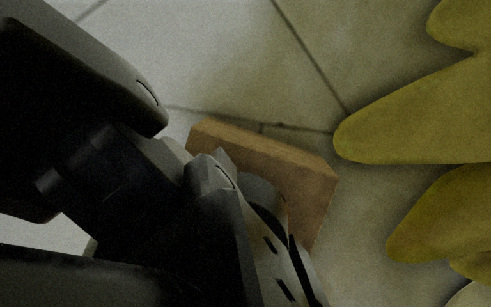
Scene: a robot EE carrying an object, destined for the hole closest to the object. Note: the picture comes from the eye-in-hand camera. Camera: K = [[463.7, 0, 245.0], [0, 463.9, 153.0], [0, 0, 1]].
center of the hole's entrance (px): (239, 222)
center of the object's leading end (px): (239, 216)
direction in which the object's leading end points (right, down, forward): [0.05, -0.23, 0.97]
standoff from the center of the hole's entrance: 16 mm
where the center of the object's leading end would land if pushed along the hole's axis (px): (241, 202)
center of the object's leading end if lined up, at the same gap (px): (237, 239)
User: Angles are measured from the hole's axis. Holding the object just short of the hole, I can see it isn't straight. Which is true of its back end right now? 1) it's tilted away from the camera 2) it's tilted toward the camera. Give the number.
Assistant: 1
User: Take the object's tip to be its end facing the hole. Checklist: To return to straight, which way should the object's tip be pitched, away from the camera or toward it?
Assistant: The tip should be pitched 5.1° away from the camera.
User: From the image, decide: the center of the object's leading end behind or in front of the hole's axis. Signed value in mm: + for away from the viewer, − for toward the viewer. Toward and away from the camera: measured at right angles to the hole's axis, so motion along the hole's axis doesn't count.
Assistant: -7
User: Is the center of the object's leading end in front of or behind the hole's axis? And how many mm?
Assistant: in front, 7 mm
